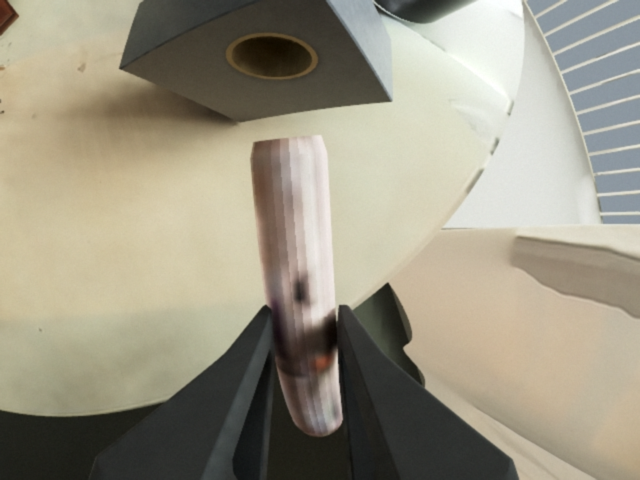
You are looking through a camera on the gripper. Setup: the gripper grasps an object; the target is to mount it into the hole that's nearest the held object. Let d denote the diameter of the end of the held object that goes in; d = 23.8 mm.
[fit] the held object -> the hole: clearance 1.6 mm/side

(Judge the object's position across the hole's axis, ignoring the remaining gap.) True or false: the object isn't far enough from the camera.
True

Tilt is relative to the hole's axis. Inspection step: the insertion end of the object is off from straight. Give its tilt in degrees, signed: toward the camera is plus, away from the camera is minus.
15°

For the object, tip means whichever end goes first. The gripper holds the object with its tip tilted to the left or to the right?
The tip is tilted to the left.

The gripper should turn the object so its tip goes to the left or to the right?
So the tip goes to the right.

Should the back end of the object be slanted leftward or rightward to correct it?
It should be slanted leftward.

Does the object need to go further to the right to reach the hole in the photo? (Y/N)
N

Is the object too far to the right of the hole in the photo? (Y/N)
Y

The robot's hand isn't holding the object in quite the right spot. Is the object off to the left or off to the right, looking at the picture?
It's off to the right.
